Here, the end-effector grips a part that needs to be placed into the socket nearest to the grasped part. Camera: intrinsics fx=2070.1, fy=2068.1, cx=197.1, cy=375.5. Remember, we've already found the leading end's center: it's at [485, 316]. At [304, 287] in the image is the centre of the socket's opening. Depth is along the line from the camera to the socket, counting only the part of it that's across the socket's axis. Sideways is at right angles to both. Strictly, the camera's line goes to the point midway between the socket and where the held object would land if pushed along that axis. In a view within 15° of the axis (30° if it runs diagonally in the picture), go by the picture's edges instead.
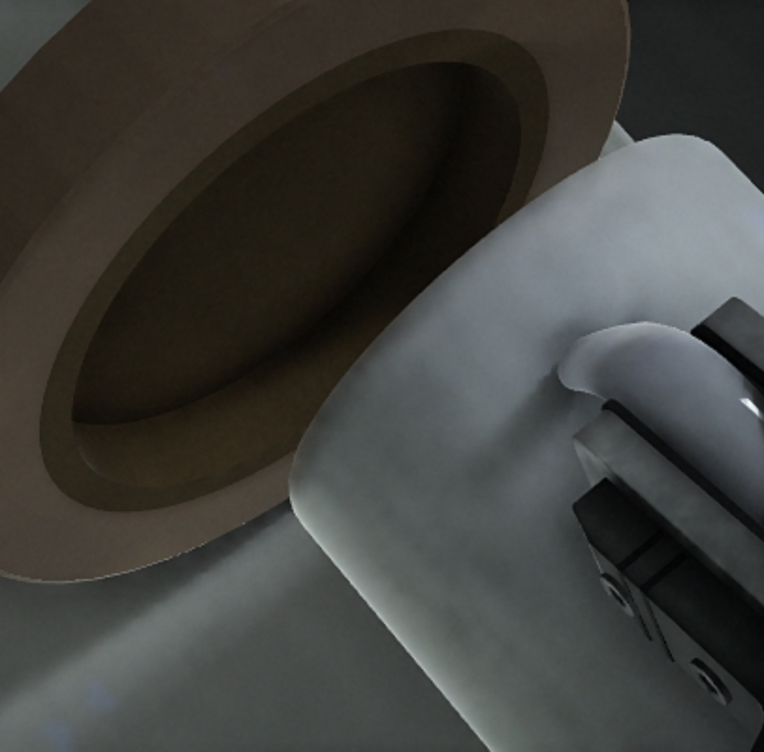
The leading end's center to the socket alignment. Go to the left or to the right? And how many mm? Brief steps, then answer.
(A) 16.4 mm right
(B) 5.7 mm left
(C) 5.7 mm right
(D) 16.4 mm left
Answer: Leading end at [485, 316], socket at [304, 287]
Gap along the axis ≈ 19.6 mm
Pushed straight in, it lands at [402, 229]
Its miss has a component of 110.3 px to the right
Scale that way ≈ 6.72 px/mm
Offset = 110.3 / 6.72 = 16.4 mm
Answer: D
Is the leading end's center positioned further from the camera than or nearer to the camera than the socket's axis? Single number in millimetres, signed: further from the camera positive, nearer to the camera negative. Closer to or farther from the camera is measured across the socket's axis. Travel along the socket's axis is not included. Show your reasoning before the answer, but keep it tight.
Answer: Leading end at [485, 316], socket at [304, 287]
Gap along the axis ≈ 19.6 mm
Pushed straight in, it lands at [402, 229]
Its miss has a component of 24.7 px further from the camera
Scale that way ≈ 2.93 px/mm
Offset = 24.7 / 2.93 = 8.4 mm
Answer: 8.4
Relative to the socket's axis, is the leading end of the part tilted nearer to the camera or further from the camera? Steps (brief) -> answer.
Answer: If it were straight, the part would be seen about 68° from end-on
It's seen about 77° from end-on
Its back end leans 77 - 68 = 9° further from the camera, so its leading end points nearer to the camera
Answer: Nearer
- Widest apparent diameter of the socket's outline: 565 px
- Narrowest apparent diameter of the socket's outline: 250 px
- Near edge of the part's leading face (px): [444, 262]
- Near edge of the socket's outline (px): [202, 189]
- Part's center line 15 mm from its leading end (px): [553, 391]
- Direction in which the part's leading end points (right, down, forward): [-0.61, -0.73, 0.29]
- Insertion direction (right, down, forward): [-0.58, -0.68, 0.45]
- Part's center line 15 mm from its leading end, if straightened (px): [553, 385]
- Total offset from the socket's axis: 18.5 mm
